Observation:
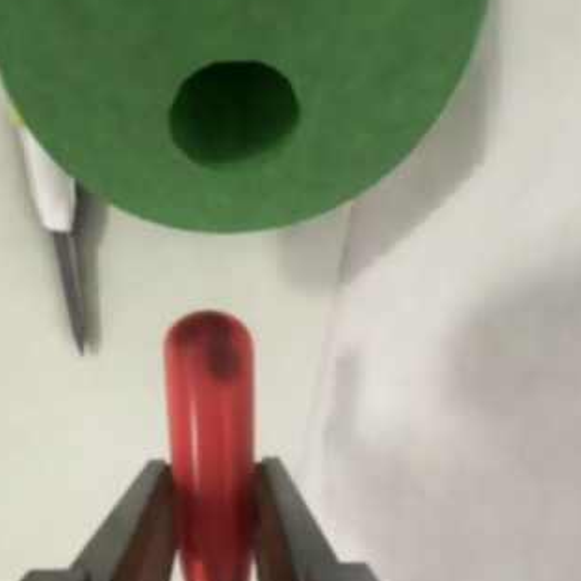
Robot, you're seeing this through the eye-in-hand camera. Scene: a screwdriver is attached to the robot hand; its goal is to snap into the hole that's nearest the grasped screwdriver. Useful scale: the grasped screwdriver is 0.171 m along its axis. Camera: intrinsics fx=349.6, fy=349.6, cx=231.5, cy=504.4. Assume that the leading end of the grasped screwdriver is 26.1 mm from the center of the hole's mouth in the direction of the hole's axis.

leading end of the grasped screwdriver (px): (207, 313)
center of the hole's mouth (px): (234, 125)
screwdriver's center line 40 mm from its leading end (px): (214, 514)
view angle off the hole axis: 56°
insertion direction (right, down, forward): [-0.03, -0.97, -0.23]
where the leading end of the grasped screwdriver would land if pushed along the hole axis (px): (201, 149)

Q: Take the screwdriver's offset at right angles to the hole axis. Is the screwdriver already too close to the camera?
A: No

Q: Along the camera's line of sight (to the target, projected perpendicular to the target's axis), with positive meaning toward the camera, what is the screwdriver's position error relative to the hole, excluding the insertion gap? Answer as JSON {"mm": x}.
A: {"mm": -5}
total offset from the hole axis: 7 mm
